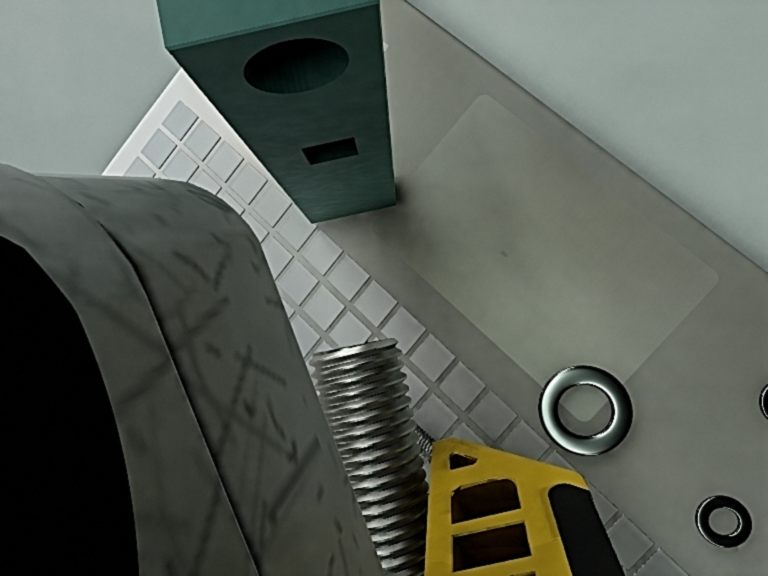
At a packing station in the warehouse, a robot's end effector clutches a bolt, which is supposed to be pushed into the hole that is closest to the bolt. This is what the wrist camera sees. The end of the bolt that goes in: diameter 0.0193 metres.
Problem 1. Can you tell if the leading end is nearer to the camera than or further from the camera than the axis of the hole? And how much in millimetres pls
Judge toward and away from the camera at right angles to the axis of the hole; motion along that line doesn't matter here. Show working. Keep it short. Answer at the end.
Leading end at [352, 345], hole at [297, 68]
Gap along the axis ≈ 59.5 mm
Pushed straight in, it lands at [297, 74]
Its miss has a component of 6.4 px further from the camera
Scale that way ≈ 2.31 px/mm
Offset = 6.4 / 2.31 = 2.8 mm
Final answer: 2.8 mm further
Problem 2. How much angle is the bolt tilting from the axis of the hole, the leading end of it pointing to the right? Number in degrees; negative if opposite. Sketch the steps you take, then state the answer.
Leading end at [352, 345]
30 mm back along its center line: [380, 491]
If it were straight, that would be at [383, 491]
The difference has a component of 2.0 px to the left
At about 4.97 px/mm, that's 2.0 / 4.97 = 0.4 mm
Its rear end leans asin(0.4 / 30) = 1° that way, so its leading end points to the right
Final answer: 1
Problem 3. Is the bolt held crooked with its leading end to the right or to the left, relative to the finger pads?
right
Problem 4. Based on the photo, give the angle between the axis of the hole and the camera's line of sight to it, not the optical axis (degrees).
62
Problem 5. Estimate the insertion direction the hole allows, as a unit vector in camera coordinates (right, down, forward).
[-0.21, -0.97, 0.10]
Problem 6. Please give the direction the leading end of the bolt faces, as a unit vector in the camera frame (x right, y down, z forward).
[-0.19, -0.98, 0.08]
